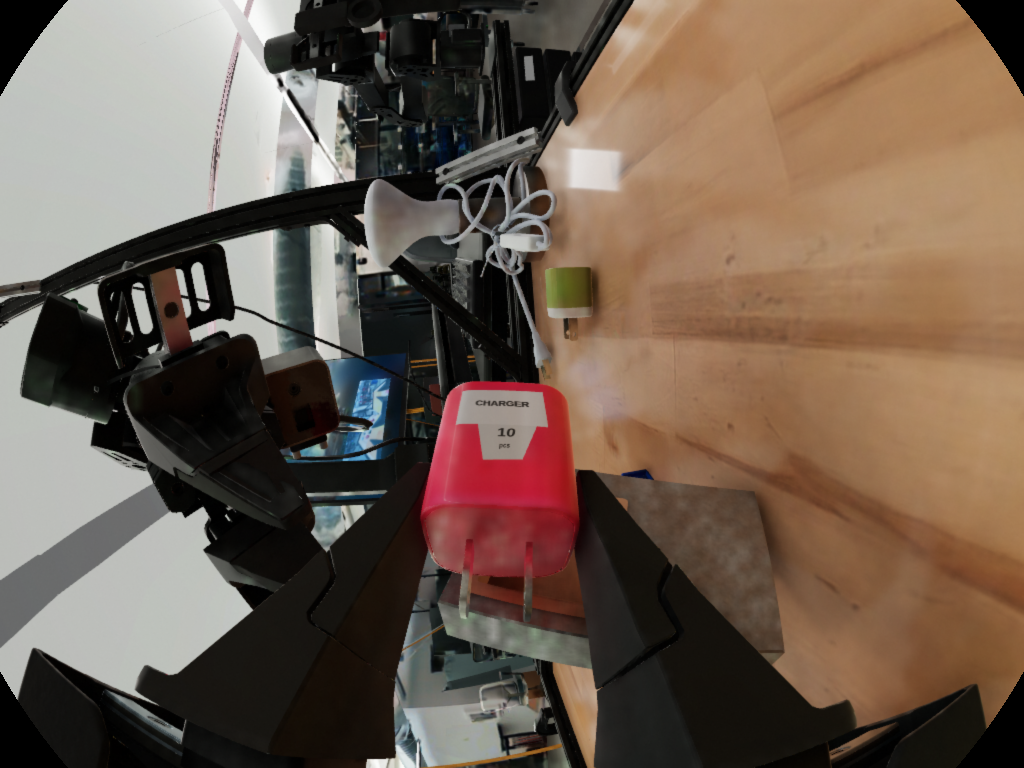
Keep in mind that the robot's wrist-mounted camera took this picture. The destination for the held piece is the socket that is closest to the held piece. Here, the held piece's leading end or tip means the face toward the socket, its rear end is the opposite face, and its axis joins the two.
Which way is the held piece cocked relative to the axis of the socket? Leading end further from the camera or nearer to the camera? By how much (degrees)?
Further, 10°
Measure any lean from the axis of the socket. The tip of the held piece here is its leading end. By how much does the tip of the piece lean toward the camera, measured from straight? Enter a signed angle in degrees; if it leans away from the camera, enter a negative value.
-10°
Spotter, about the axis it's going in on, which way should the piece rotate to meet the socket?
Clockwise
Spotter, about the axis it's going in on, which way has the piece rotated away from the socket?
Counterclockwise
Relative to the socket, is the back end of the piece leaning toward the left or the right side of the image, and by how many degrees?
Toward the right side, 2 degrees
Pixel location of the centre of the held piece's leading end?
[503, 516]
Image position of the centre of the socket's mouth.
[553, 542]
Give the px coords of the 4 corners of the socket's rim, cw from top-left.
[516, 489], [616, 506], [601, 607], [476, 581]
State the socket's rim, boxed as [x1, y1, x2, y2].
[476, 489, 616, 607]
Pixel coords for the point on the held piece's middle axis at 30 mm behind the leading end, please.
[503, 444]
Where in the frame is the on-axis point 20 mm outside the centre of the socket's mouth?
[557, 493]
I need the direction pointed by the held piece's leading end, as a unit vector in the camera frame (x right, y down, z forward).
[-0.01, 0.78, 0.62]
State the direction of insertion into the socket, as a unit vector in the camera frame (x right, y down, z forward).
[0.01, 0.88, 0.47]
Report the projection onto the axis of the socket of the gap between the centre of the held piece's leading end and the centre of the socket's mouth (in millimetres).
10.0 mm
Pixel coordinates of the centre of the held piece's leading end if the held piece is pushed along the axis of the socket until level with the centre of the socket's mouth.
[504, 539]
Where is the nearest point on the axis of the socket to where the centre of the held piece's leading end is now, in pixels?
[555, 519]
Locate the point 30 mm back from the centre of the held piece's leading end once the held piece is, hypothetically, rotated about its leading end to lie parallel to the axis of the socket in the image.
[500, 428]
